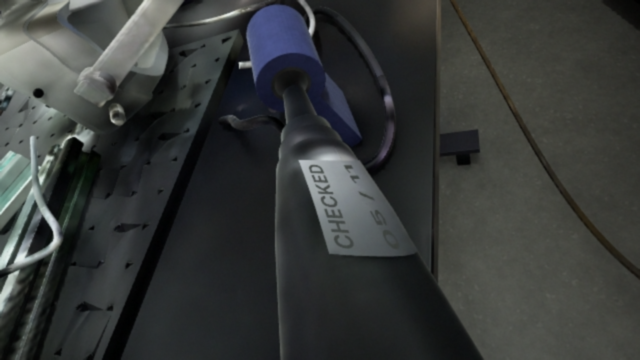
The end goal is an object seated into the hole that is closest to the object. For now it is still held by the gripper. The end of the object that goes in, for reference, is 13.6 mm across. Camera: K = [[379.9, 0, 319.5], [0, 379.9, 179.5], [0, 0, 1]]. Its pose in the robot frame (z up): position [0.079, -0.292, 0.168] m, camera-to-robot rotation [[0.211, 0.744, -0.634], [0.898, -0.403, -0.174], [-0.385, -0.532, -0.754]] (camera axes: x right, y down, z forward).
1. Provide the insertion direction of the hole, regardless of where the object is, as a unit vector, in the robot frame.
[-1.00, 0.00, 0.00]

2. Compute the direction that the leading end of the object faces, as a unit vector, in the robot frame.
[-1.00, -0.03, -0.07]

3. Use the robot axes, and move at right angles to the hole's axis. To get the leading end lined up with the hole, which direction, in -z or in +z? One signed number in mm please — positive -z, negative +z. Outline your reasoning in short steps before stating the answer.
Move right ≈ -0.2 mm, along [0.00, 0.97, -0.23]
Move away from the camera ≈ 4.8 mm, along [0.00, -0.23, -0.97]
z: -0.2 × -0.23 + 4.8 × -0.97 = -4.6 mm
Final answer: 4.6

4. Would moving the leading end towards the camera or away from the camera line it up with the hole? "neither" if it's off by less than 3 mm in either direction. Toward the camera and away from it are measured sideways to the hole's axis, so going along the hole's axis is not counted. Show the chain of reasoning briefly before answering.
Leading end at [294, 94], hole at [291, 84]
Gap along the axis ≈ 14.3 mm
Pushed straight in, it lands at [289, 76]
Its miss has a component of 8.6 px towards the camera
Scale that way ≈ 1.81 px/mm
Offset = 8.6 / 1.81 = 4.8 mm
Final answer: away

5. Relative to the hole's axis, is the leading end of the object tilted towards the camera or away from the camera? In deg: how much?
away, 4°

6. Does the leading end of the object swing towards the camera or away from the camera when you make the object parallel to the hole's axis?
towards

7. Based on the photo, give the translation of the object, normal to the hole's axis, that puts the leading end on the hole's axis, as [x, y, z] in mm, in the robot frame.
[0.0, -1.3, -4.6]
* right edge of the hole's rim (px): [307, 80]
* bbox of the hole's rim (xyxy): [274, 70, 307, 98]
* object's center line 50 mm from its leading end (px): [317, 172]
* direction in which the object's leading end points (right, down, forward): [-0.21, -0.70, 0.69]
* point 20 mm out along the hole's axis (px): [298, 111]
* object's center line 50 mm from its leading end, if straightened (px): [318, 179]
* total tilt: 4°
